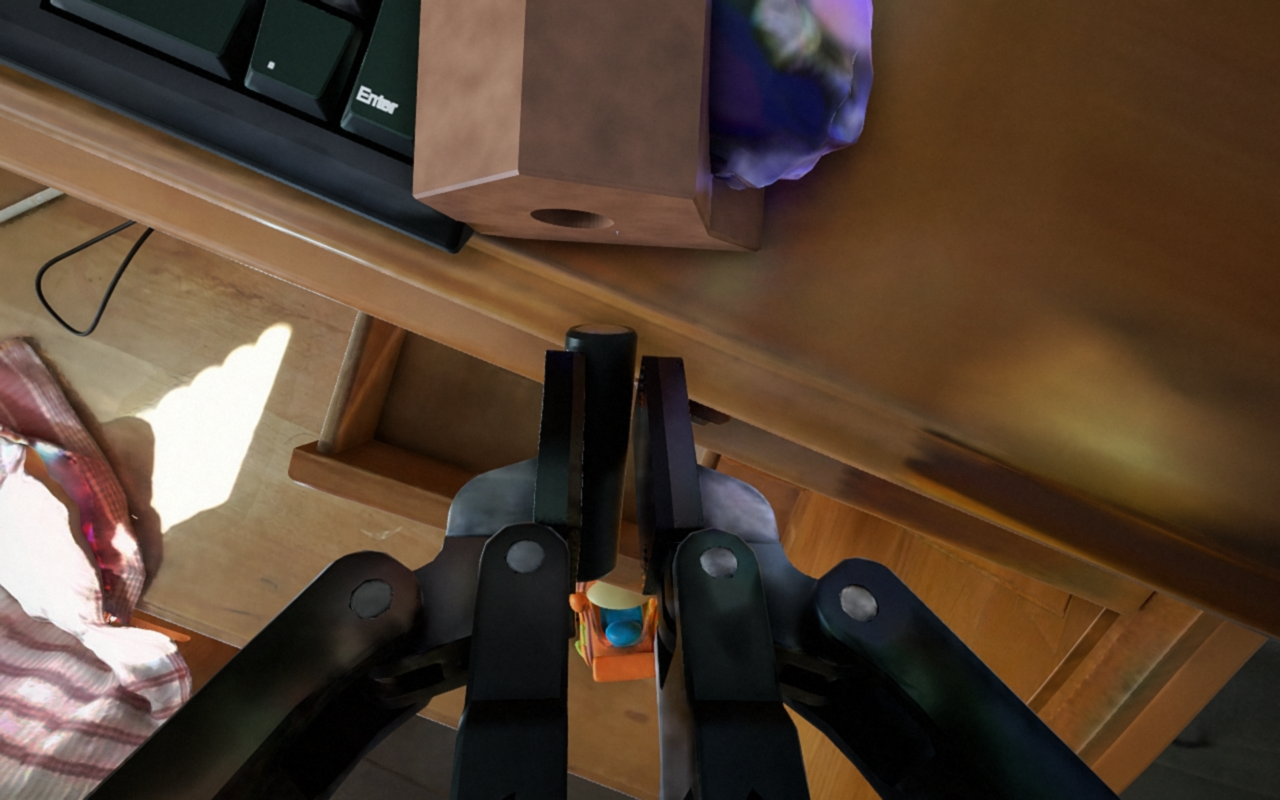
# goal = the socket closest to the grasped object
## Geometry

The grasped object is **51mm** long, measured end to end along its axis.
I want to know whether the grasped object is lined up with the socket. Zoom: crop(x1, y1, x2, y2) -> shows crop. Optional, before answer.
crop(280, 50, 830, 600)
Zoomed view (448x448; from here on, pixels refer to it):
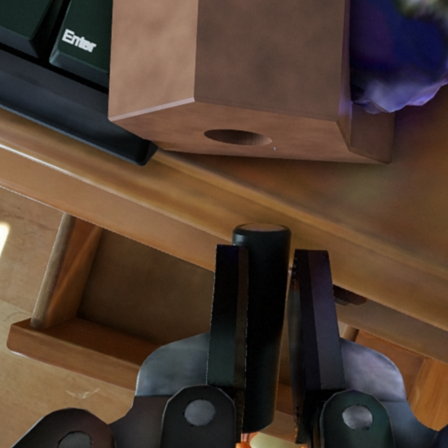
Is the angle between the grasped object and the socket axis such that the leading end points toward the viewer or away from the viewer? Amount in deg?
Toward, 14°
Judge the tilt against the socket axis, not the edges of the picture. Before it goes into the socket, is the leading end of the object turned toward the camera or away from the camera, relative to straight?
toward
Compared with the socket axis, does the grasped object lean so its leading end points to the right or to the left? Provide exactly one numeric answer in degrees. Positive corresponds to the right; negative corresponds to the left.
0
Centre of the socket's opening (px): [238, 137]
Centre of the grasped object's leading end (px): [262, 226]
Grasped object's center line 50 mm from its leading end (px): [253, 424]
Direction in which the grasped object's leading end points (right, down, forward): [0.06, -0.96, -0.26]
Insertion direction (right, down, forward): [0.05, -1.00, -0.02]
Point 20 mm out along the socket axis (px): [233, 227]
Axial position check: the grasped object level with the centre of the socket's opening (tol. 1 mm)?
No
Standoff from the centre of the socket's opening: 19.2 mm
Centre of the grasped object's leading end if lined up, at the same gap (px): [233, 224]
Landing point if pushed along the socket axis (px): [267, 141]
